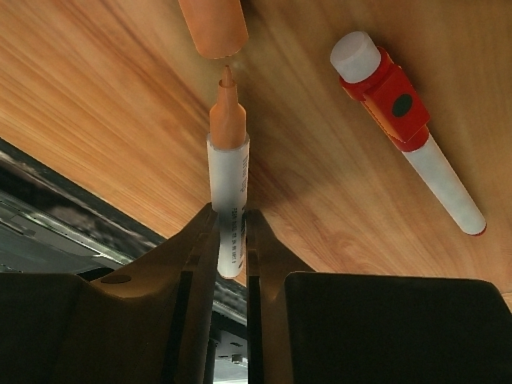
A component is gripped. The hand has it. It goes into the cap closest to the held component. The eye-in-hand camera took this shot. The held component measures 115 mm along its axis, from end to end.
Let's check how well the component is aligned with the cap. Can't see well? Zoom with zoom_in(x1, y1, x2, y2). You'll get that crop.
zoom_in(150, 20, 310, 180)
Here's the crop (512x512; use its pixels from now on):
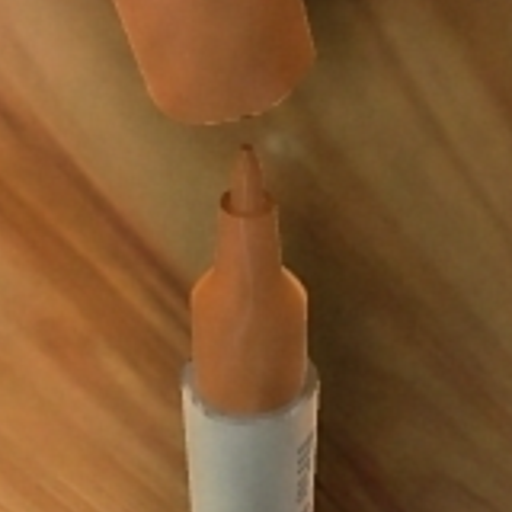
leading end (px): [246, 147]
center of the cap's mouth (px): [233, 76]
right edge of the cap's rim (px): [303, 52]
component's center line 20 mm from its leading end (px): [249, 342]
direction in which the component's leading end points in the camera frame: [0.05, -0.60, -0.79]
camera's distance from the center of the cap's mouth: 9.4 cm
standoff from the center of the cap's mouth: 4.7 mm
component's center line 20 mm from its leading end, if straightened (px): [307, 334]
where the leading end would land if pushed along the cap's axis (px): [229, 93]

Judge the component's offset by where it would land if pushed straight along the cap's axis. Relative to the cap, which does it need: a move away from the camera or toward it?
away

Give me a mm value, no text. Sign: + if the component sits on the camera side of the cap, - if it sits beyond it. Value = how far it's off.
2.0

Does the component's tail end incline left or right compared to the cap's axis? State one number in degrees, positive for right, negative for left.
-15

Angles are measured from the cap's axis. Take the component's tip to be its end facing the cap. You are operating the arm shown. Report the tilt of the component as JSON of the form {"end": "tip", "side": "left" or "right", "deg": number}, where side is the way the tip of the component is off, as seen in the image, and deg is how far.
{"end": "tip", "side": "right", "deg": 15}
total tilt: 15°
